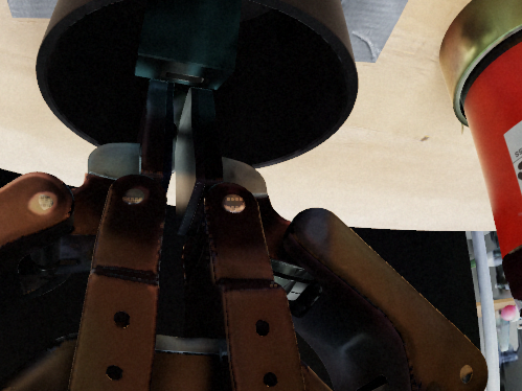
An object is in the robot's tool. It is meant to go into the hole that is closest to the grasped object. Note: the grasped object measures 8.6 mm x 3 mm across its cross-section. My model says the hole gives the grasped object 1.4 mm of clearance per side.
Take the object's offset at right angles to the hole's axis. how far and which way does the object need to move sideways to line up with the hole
2.1 mm right

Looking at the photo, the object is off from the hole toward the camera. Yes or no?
No

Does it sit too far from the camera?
Yes.
